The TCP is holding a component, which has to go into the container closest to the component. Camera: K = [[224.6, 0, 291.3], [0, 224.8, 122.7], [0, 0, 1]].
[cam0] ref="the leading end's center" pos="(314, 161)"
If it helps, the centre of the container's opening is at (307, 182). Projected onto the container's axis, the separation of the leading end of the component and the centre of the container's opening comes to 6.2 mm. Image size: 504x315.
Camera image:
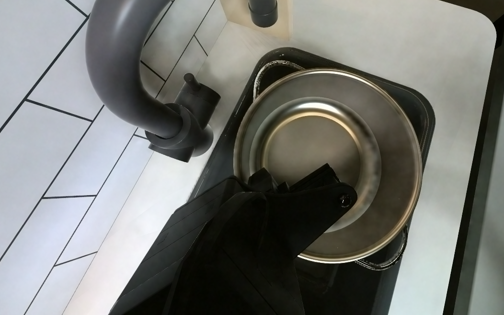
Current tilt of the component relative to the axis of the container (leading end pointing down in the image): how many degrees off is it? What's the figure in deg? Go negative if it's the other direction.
-2

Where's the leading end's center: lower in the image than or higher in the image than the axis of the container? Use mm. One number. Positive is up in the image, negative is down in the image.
+17

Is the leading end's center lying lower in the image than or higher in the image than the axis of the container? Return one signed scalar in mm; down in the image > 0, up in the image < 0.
-17

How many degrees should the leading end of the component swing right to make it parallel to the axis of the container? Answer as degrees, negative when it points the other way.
+7

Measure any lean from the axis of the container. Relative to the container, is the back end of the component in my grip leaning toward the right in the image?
Yes
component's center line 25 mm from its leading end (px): (321, 159)
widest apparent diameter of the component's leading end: 114 px
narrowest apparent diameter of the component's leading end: 109 px
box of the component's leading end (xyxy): [258, 107, 368, 221]
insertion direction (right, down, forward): [0.01, 0.27, 0.96]
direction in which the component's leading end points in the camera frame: [-0.11, 0.22, 0.97]
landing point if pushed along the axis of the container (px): (314, 161)
